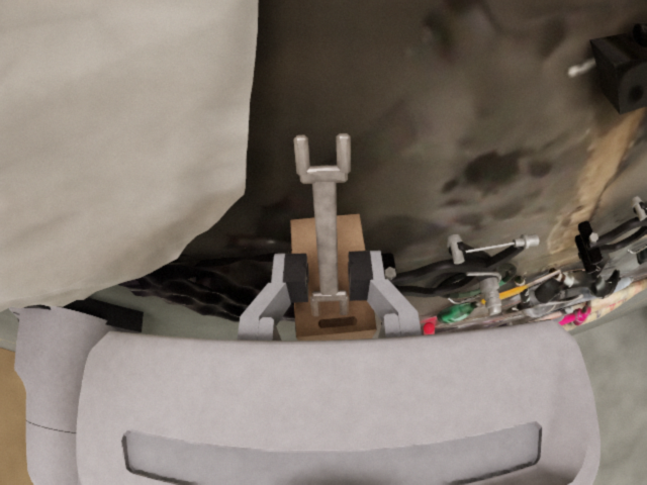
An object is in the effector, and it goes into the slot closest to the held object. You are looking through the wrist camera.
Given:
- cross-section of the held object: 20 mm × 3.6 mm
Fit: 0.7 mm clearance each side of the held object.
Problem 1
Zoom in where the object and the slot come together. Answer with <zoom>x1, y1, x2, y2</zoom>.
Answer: <zoom>240, 230, 400, 390</zoom>
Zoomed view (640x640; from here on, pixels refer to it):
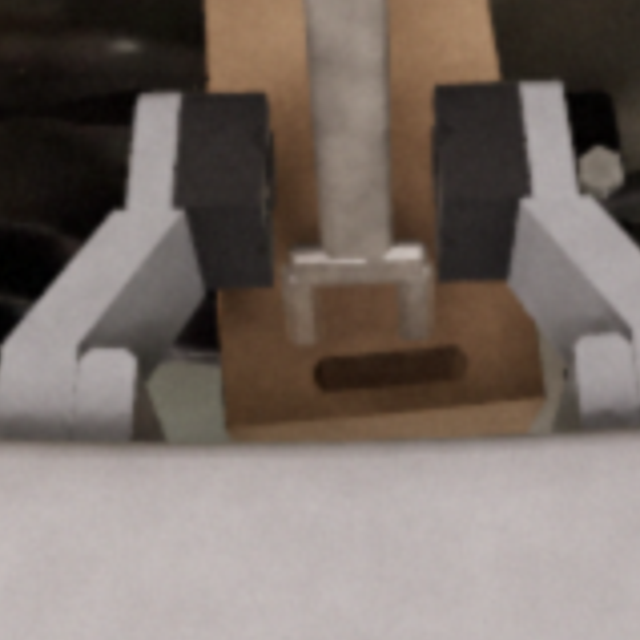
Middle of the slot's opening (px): (390, 368)
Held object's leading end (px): (361, 338)
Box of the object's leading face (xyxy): [288, 326, 433, 350]
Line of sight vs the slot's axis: 13 deg
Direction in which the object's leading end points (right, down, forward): [0.04, 0.77, 0.64]
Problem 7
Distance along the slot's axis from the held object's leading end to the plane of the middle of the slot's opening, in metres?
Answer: Unclear when looking along the axis: probably 0.0000 to 0.0120 m. A look from the side would help.
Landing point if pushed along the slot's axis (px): (361, 340)
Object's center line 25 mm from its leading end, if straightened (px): (357, 285)
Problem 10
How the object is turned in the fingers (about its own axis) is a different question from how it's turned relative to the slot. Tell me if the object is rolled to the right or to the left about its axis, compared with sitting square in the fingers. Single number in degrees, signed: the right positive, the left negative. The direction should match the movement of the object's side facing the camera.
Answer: 0
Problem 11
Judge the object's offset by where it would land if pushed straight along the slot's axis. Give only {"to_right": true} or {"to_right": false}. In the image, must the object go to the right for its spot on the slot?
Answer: {"to_right": true}
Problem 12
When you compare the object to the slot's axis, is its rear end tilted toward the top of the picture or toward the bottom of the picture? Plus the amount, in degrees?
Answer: 22 deg up
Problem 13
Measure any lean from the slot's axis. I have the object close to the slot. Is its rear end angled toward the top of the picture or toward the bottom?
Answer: Top
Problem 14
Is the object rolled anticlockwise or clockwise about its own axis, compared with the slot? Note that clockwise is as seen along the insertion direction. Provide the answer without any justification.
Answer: Clockwise
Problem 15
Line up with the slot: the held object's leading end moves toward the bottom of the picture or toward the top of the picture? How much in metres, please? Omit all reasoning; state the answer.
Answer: 0.0041 m down
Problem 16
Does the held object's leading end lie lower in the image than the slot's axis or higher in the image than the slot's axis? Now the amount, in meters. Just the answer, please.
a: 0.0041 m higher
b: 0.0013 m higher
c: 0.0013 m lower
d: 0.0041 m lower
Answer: a
